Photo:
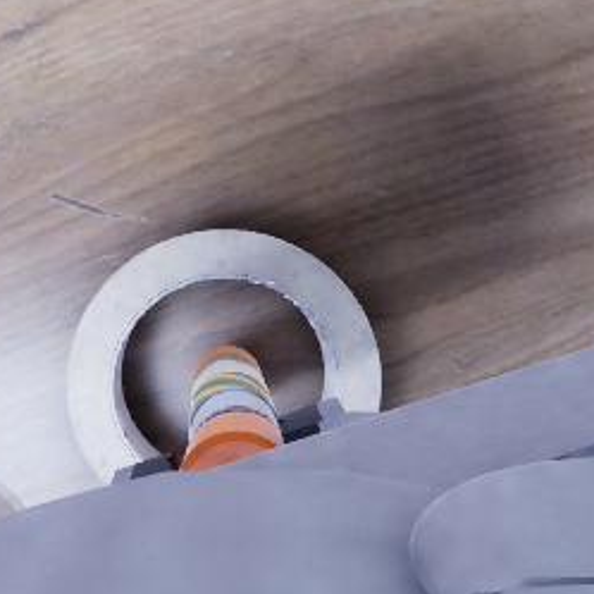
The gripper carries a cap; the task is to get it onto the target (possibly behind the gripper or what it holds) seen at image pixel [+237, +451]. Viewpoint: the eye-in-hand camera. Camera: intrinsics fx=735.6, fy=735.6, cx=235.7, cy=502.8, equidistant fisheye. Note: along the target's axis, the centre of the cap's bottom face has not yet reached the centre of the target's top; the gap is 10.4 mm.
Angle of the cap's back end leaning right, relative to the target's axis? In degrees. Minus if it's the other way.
-3

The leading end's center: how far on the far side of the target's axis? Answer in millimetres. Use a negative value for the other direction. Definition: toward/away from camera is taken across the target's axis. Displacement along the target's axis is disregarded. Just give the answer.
0.1

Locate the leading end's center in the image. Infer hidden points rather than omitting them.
x=239, y=464

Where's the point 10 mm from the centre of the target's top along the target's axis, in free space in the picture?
x=238, y=463

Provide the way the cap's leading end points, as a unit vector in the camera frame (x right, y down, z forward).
[0.03, -0.30, 0.95]

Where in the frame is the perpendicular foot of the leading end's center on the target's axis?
x=238, y=463

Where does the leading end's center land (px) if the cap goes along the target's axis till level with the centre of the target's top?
x=237, y=451
